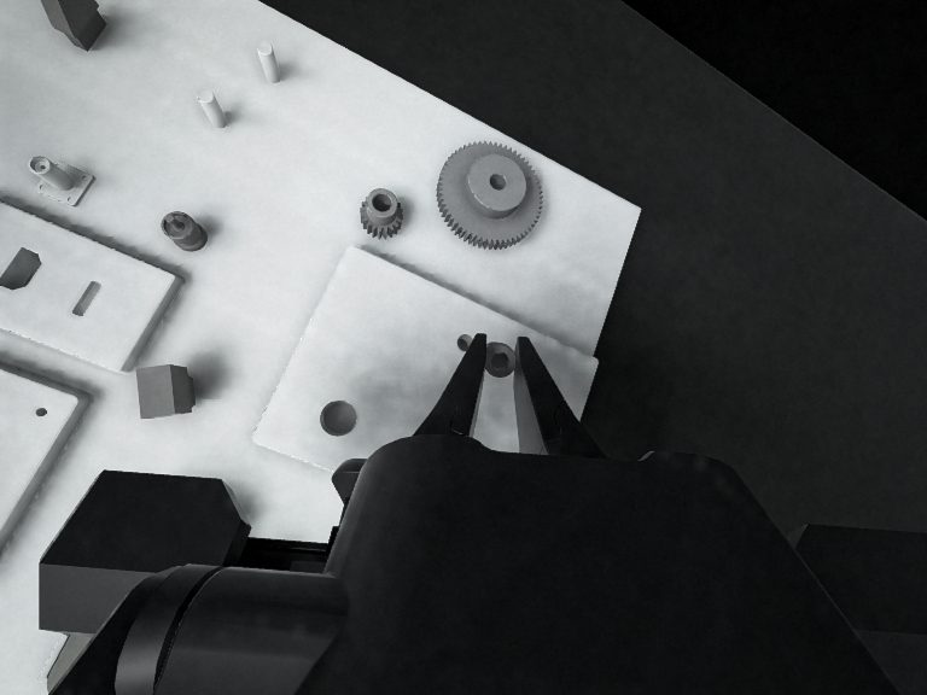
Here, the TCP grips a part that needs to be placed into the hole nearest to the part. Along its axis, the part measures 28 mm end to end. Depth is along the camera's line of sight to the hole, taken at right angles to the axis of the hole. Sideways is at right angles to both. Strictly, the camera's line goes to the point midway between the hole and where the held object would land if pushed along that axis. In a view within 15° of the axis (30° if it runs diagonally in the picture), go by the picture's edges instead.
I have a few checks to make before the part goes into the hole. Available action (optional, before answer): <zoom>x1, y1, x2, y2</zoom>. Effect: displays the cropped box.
<zoom>430, 290, 560, 420</zoom>
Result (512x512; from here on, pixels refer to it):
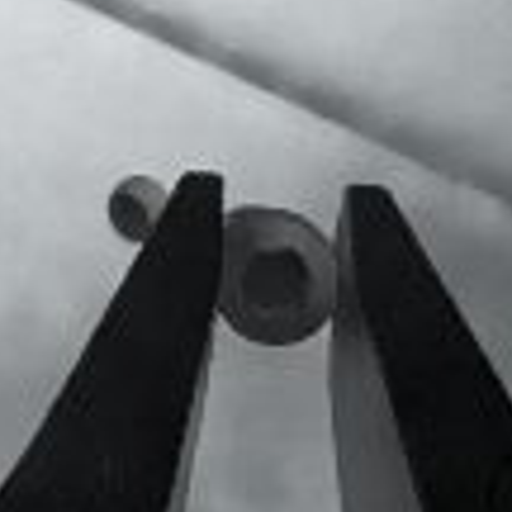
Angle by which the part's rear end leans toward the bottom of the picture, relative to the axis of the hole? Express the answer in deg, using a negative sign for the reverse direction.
+9
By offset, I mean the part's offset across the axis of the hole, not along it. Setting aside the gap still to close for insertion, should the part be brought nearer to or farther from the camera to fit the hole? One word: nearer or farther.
nearer
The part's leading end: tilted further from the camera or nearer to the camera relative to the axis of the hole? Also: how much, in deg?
further, 18°
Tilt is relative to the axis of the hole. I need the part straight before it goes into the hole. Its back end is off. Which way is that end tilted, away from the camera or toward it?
Toward the camera.
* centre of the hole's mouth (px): (141, 209)
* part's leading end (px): (249, 237)
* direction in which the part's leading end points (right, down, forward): [-0.02, -0.15, 0.99]
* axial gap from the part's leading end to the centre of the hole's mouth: 30.4 mm
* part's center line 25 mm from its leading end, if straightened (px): (323, 206)
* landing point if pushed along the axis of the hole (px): (183, 266)
